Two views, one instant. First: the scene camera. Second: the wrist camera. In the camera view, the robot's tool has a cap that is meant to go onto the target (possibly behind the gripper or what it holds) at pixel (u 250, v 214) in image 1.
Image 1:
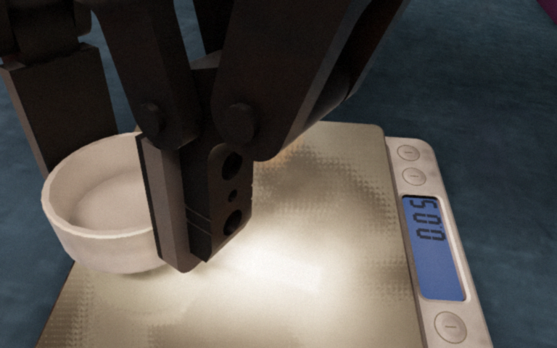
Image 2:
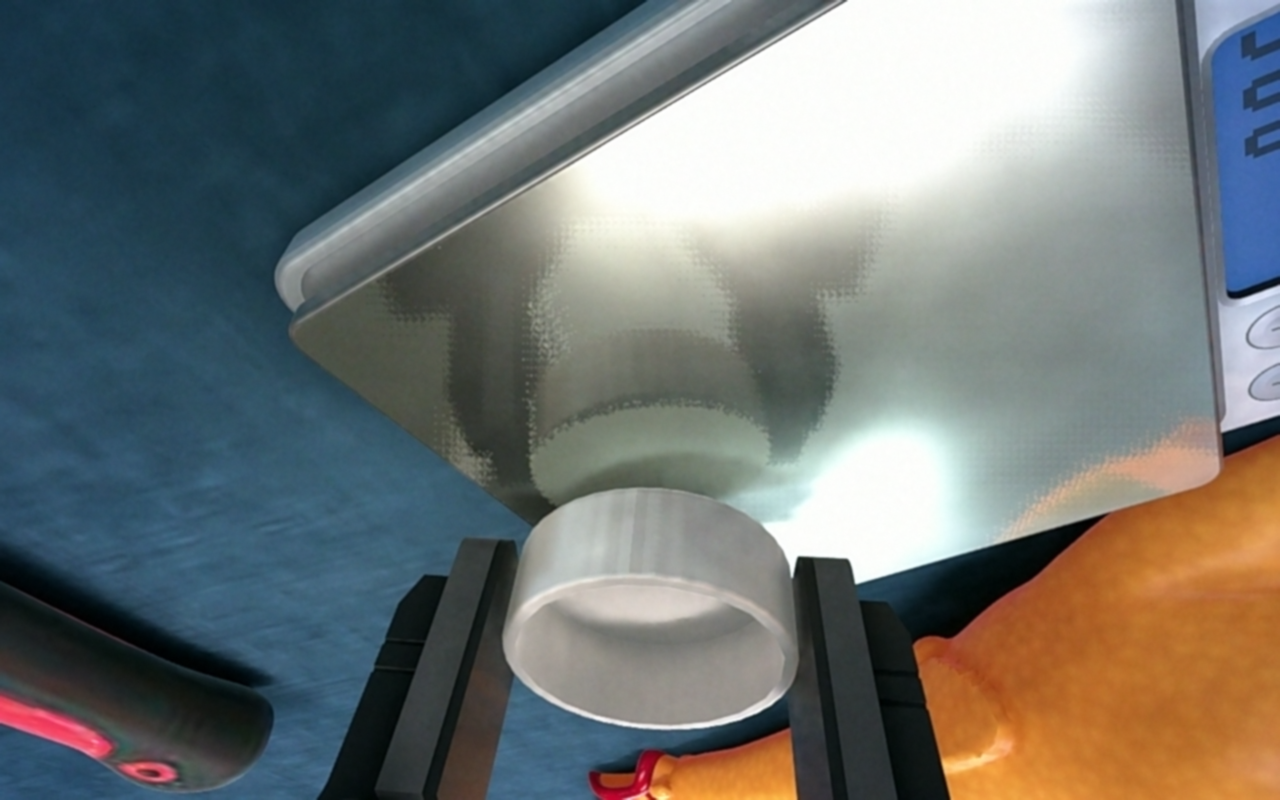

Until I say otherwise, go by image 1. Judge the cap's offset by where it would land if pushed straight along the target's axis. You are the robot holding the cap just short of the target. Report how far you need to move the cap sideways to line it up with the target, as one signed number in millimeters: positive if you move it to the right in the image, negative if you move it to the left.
+32 mm

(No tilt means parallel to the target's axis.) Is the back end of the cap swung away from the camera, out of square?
Yes
